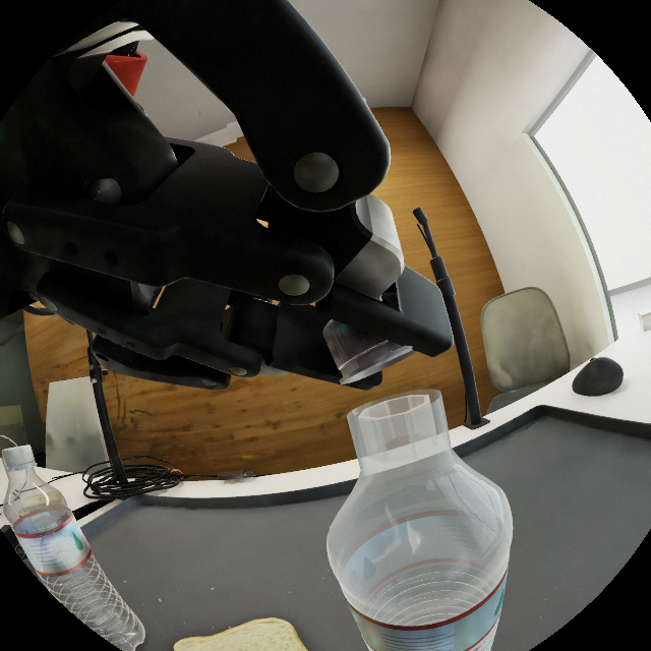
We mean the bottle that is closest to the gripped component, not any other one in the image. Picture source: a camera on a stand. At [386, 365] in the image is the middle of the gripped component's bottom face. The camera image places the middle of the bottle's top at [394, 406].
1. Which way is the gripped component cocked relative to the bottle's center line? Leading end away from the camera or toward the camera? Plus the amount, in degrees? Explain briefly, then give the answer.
If it were straight, the gripped component would be seen about 86° from end-on
It's seen about 94° from end-on
Its back end leans 94 - 86 = 8° away from the camera, so its leading end points toward the camera
Answer: Toward, 8°
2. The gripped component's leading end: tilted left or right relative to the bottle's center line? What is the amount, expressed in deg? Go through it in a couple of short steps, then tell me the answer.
Leading end at [386, 365]
10 mm back along its center line: [371, 333]
If it were straight, that would be at [377, 330]
The difference has a component of 6.7 px left
At about 3.52 px/mm, that's 6.7 / 3.52 = 1.9 mm
Its back end leans asin(1.9 / 10) = 11° that way, so its leading end points right
Answer: Right, 11°
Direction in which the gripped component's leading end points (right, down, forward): [0.39, 0.87, -0.29]
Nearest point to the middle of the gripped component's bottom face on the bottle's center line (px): [384, 365]
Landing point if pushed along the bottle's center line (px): [396, 405]
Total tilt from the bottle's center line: 13°
